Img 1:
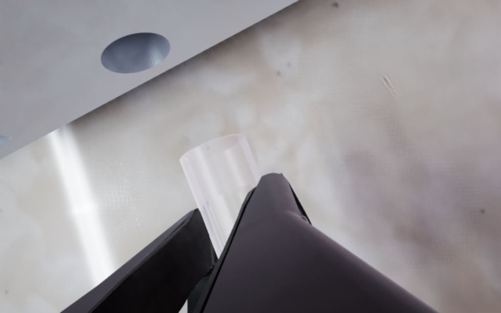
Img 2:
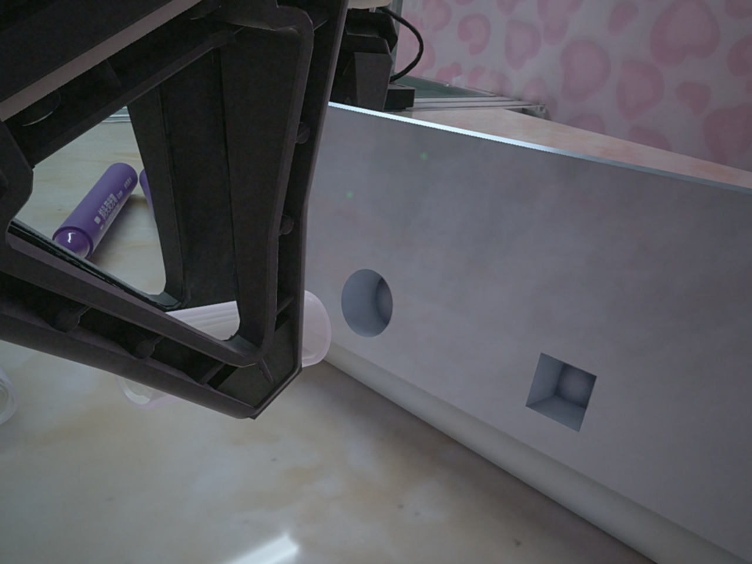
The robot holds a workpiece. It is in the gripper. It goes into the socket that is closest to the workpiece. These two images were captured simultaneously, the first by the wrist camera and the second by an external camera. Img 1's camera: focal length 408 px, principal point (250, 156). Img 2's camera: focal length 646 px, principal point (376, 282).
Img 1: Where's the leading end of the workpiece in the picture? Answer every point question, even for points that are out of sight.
(212, 148)
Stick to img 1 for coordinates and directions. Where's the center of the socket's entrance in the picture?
(136, 54)
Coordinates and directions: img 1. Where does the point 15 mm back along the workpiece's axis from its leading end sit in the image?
(237, 212)
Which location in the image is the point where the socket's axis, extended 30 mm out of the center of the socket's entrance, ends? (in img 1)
(174, 167)
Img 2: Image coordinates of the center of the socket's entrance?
(366, 303)
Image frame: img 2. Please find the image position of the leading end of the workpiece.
(305, 327)
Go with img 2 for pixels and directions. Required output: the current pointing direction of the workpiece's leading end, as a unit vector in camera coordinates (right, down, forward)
[0.66, -0.11, 0.74]
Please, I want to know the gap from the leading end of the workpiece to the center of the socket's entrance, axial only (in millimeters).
29.8 mm
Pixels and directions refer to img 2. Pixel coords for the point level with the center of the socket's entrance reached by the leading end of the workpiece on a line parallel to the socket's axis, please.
(397, 315)
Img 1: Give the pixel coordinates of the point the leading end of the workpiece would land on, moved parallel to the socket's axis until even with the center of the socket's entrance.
(170, 33)
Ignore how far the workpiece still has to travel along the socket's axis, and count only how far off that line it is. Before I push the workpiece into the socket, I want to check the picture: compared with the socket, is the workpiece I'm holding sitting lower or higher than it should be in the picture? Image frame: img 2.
lower
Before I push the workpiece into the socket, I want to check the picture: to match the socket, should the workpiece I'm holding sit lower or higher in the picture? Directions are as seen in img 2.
higher
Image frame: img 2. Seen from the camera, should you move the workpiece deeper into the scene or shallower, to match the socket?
Deeper
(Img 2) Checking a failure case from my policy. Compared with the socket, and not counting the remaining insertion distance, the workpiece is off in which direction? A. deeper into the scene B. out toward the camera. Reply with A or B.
B
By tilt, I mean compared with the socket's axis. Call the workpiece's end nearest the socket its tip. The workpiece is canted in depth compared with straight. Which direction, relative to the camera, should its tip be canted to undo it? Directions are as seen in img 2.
Away from the camera
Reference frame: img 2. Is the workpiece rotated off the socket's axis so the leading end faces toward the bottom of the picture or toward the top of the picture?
up
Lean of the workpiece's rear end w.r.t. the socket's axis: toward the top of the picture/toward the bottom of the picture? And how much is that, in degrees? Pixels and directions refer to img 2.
down, 4°
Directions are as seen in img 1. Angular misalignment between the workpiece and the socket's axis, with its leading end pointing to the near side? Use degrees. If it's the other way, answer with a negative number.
+4
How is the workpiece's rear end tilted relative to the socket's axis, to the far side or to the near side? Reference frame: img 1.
far side
